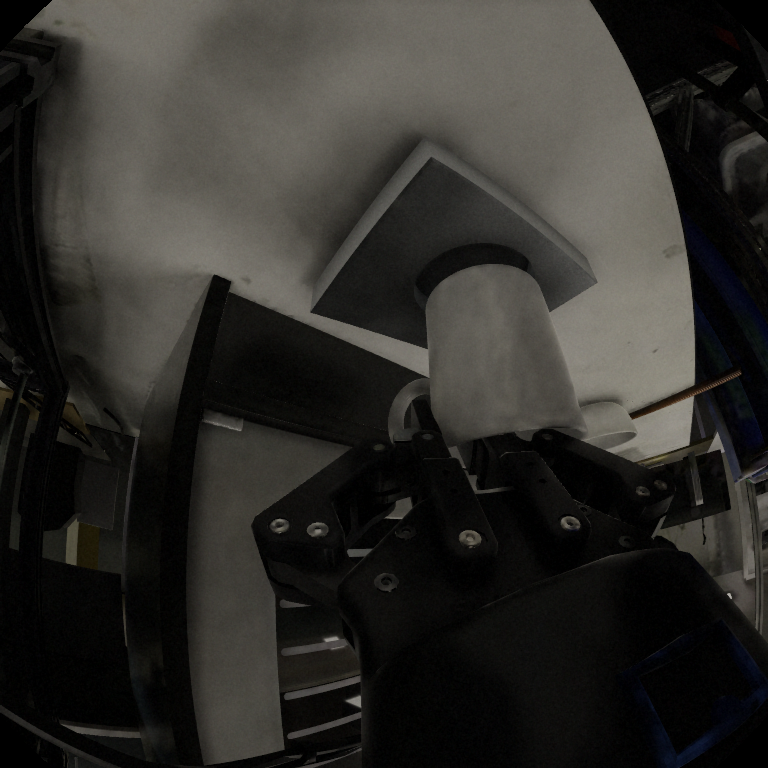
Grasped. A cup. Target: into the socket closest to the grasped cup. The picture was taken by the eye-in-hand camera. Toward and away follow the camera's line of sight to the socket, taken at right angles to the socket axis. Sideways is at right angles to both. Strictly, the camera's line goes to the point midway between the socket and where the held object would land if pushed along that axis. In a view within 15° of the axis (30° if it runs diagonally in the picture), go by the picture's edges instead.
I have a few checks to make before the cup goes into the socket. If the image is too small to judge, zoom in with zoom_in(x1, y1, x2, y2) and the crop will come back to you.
zoom_in(300, 160, 650, 510)
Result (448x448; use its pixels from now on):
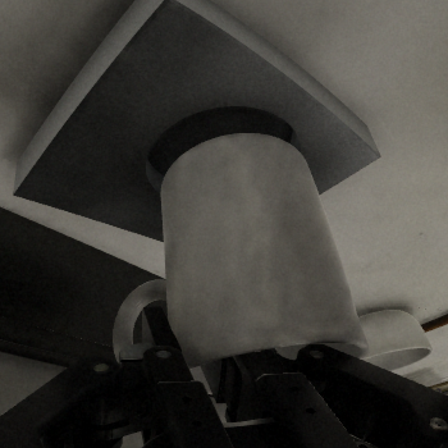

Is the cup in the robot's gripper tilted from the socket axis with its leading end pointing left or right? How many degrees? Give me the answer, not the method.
1° left

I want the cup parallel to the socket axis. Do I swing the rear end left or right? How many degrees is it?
1° left

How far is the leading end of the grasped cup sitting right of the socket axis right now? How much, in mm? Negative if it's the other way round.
2.6

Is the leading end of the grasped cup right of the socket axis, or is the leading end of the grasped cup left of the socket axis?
Right

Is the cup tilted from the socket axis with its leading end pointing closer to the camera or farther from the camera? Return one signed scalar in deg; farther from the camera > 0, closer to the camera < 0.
-1

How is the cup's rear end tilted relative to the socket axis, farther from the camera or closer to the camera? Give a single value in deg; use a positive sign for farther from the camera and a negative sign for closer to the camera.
1

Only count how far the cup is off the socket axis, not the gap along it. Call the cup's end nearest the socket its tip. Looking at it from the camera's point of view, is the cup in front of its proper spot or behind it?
behind

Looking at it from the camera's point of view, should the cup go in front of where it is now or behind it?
front

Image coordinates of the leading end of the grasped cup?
[233, 179]

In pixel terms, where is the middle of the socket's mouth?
[224, 164]

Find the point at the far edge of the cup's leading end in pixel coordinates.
[241, 215]

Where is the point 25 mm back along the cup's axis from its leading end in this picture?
[245, 229]

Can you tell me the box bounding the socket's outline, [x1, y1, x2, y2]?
[145, 106, 300, 209]

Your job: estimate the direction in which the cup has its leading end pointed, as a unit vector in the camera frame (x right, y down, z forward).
[-0.03, -0.91, 0.41]

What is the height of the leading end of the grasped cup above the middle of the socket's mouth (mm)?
6.9

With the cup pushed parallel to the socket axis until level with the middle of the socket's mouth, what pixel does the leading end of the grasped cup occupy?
[231, 166]

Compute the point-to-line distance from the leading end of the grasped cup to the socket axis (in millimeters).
3.5
